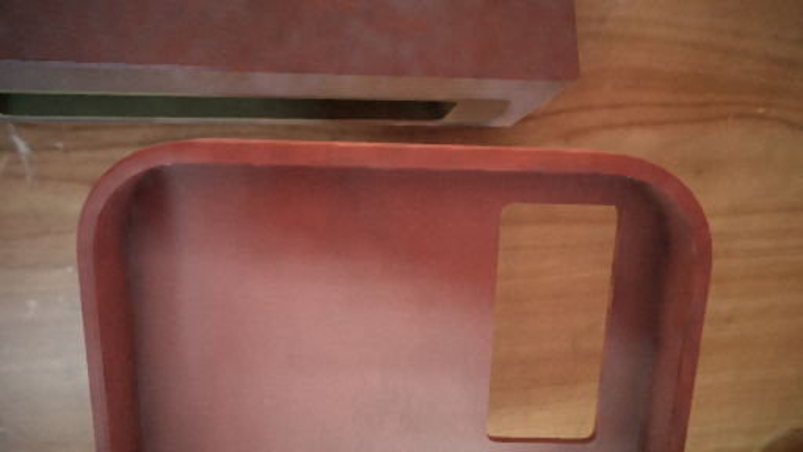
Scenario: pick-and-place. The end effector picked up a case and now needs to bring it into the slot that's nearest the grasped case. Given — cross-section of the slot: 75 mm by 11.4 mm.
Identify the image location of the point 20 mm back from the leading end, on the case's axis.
(395, 302)

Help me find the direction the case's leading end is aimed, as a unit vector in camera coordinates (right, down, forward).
[0.03, -0.98, -0.21]

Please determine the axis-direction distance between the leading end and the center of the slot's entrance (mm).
13.4

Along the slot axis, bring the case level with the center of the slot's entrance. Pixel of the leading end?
(394, 37)

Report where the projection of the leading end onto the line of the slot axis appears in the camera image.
(237, 187)

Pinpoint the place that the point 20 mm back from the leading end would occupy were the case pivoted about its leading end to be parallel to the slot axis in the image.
(408, 312)

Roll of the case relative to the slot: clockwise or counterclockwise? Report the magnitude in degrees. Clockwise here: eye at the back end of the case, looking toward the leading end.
10.9° counterclockwise

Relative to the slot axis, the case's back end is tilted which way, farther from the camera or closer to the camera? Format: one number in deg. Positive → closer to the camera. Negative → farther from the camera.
-17.4

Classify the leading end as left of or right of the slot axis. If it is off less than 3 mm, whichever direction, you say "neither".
right

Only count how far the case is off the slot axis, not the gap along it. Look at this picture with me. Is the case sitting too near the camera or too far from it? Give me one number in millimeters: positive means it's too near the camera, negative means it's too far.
+28.6 mm

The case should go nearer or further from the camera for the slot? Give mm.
Further, 28.6 mm.

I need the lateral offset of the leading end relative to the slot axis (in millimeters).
36.4

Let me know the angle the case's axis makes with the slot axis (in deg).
17.5
